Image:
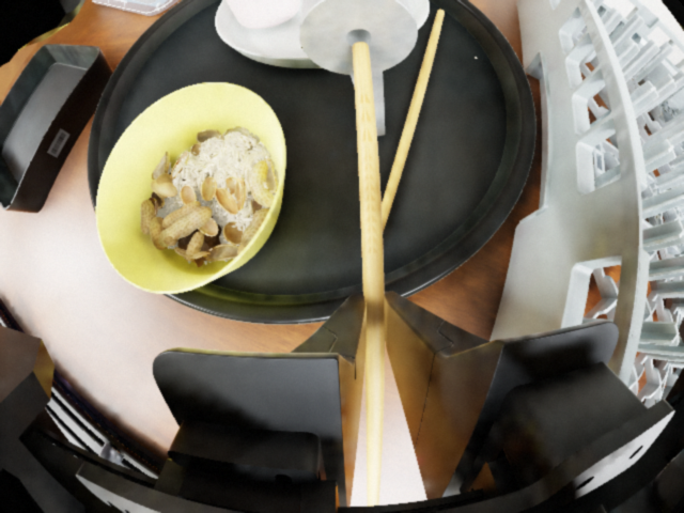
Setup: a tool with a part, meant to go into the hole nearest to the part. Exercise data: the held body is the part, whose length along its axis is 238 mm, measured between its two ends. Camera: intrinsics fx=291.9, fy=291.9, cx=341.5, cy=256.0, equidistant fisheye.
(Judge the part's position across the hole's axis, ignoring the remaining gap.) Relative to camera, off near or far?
Far
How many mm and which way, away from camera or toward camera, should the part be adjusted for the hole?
4 mm toward the camera.
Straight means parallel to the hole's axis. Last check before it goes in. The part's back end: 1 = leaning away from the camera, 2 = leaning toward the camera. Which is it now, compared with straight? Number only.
1
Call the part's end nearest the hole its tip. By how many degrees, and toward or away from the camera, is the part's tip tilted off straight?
10 degrees, toward the camera.
